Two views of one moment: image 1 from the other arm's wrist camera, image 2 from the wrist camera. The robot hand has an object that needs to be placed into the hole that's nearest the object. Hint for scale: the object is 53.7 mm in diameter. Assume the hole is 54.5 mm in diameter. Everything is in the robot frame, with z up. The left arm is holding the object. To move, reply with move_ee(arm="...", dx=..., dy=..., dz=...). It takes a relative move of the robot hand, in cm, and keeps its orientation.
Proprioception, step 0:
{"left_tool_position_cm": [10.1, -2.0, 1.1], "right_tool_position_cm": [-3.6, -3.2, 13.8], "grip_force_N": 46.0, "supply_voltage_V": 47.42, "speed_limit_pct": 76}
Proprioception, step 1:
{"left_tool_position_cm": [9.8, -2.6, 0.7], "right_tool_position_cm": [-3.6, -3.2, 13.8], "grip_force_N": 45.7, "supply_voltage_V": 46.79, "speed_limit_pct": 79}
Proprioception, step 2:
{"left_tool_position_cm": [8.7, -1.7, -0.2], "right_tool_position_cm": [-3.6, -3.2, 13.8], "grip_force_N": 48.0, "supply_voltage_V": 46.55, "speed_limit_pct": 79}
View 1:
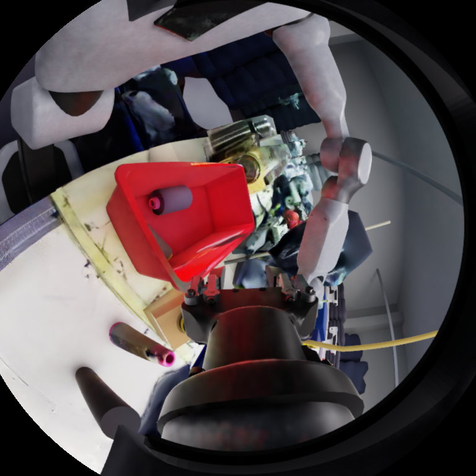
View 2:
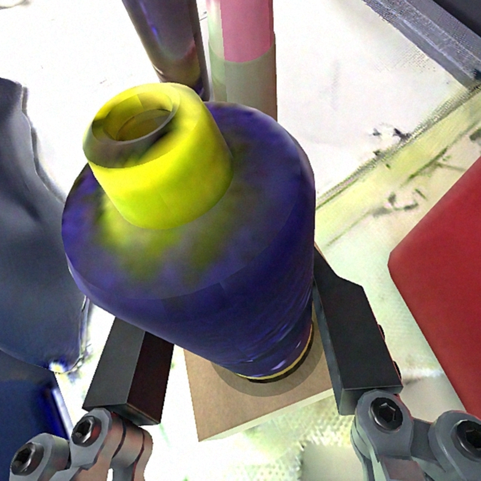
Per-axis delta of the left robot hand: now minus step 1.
[-1.1, 0.9, -0.9]
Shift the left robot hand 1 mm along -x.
move_ee(arm="left", dx=-0.1, dy=0.0, dz=0.0)
